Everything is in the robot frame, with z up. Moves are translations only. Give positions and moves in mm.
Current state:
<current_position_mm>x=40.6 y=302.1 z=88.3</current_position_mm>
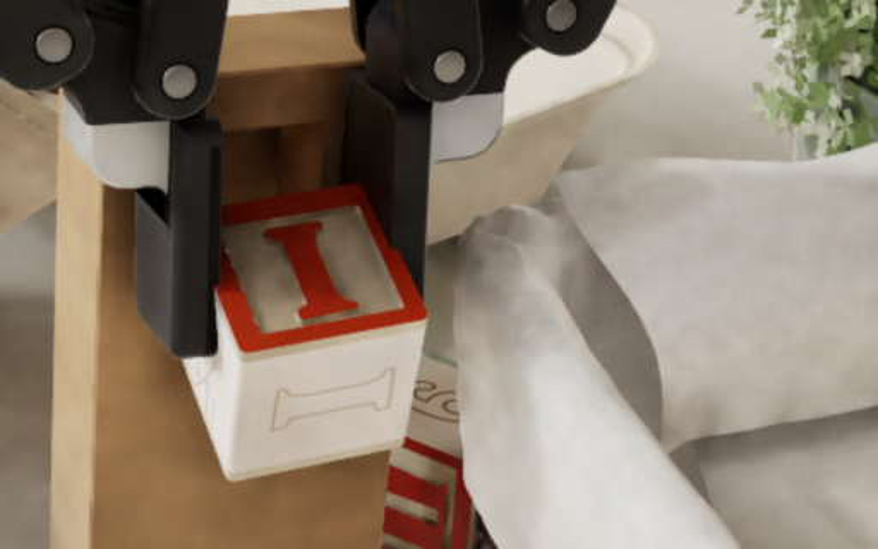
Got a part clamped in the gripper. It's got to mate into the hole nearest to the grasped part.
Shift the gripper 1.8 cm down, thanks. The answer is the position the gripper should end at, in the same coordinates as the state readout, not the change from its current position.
x=40.6 y=302.1 z=70.3
